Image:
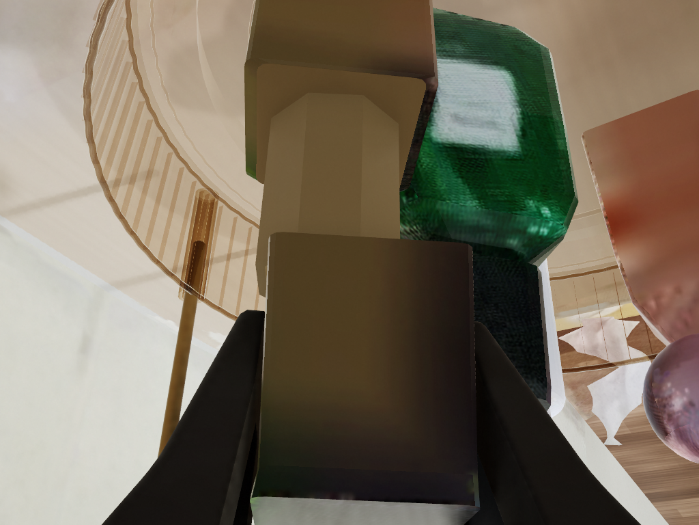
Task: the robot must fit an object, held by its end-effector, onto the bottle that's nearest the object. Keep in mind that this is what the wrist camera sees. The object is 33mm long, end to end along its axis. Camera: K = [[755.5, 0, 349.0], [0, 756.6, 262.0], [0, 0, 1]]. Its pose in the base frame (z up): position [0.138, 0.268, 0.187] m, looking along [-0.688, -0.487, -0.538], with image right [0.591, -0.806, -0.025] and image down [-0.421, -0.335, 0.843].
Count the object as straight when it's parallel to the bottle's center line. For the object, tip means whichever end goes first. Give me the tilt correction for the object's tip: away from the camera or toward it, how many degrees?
Away from the camera, 3°

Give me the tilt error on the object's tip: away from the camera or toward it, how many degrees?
Toward the camera, 3°

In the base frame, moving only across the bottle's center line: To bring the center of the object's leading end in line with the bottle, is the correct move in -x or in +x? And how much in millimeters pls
-x, 5.5 mm

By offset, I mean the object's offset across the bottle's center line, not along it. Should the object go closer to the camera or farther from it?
Farther

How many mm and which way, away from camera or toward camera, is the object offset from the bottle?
3.0 mm toward the camera.

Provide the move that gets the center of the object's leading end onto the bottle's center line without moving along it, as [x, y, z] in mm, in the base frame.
[-5.5, 2.7, 0.0]

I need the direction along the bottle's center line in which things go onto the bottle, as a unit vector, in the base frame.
[0.00, 0.00, -1.00]

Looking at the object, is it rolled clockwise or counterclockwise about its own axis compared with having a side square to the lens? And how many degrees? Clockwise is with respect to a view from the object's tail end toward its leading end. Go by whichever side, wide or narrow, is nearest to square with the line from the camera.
clockwise, 5°

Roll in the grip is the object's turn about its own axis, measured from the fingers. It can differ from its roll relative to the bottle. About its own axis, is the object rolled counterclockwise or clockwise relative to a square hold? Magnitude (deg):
0°

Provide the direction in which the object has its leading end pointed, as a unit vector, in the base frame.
[0.04, 0.03, -1.00]
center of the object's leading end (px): x=362, y=291
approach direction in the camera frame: [0.03, -0.84, 0.54]
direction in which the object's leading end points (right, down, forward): [0.03, -0.87, 0.49]
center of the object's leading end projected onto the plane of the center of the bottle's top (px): x=362, y=273
